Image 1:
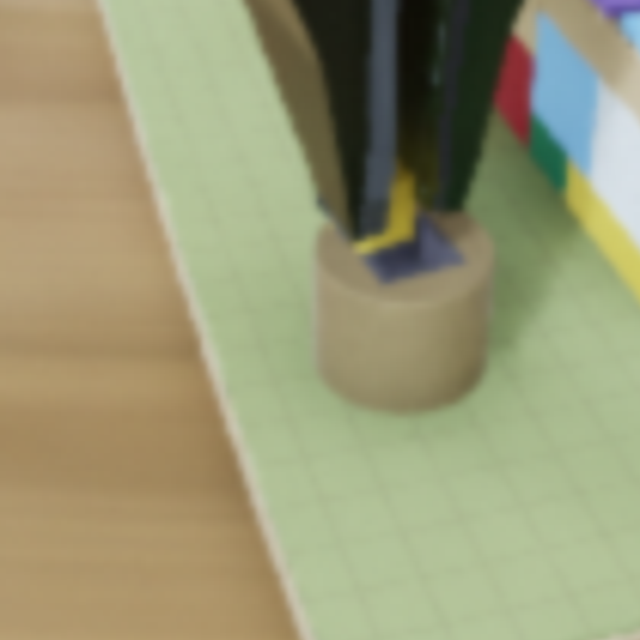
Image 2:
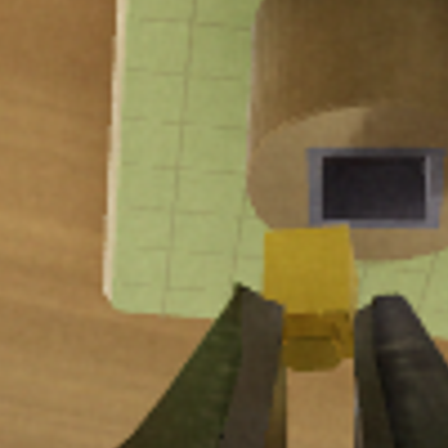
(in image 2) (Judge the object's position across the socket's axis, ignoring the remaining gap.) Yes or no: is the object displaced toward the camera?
No

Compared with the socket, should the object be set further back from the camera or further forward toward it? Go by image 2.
Further forward

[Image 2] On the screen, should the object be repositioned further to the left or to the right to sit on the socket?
It should be repositioned further to the right.

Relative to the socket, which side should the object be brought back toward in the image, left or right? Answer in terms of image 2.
Right
